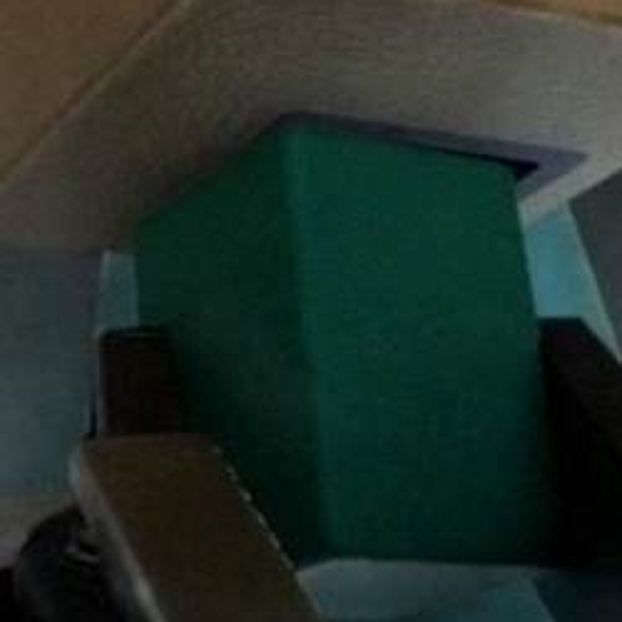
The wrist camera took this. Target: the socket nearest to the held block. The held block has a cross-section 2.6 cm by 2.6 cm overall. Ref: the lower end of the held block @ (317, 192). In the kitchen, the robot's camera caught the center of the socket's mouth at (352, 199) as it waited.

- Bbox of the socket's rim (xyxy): [168, 128, 547, 259]
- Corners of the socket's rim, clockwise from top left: (168, 234), (302, 128), (547, 163), (394, 259)
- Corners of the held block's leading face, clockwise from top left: (124, 221), (284, 116), (518, 162), (344, 255)
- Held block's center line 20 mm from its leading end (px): (342, 405)
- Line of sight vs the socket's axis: 69°
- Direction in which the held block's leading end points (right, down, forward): [-0.07, -0.90, 0.42]
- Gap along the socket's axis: 2.3 mm
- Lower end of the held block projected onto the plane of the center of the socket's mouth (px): (315, 169)
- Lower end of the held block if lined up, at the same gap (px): (355, 222)

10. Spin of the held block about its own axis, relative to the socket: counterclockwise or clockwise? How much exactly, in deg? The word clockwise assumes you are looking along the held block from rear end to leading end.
Clockwise, 6°

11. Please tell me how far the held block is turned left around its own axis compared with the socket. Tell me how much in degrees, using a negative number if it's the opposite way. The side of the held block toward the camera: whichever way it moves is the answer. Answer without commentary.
-6

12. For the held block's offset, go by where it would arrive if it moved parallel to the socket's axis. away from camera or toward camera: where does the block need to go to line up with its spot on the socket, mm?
away from camera, 8.8 mm

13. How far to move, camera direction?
8.8 mm away from the camera.

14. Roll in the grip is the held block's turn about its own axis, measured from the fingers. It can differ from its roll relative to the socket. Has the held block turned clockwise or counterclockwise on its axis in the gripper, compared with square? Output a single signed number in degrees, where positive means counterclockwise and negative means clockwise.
-27

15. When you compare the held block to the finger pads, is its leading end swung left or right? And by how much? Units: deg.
Left, 2°

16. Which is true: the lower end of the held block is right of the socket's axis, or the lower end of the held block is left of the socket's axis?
Left

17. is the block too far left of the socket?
yes
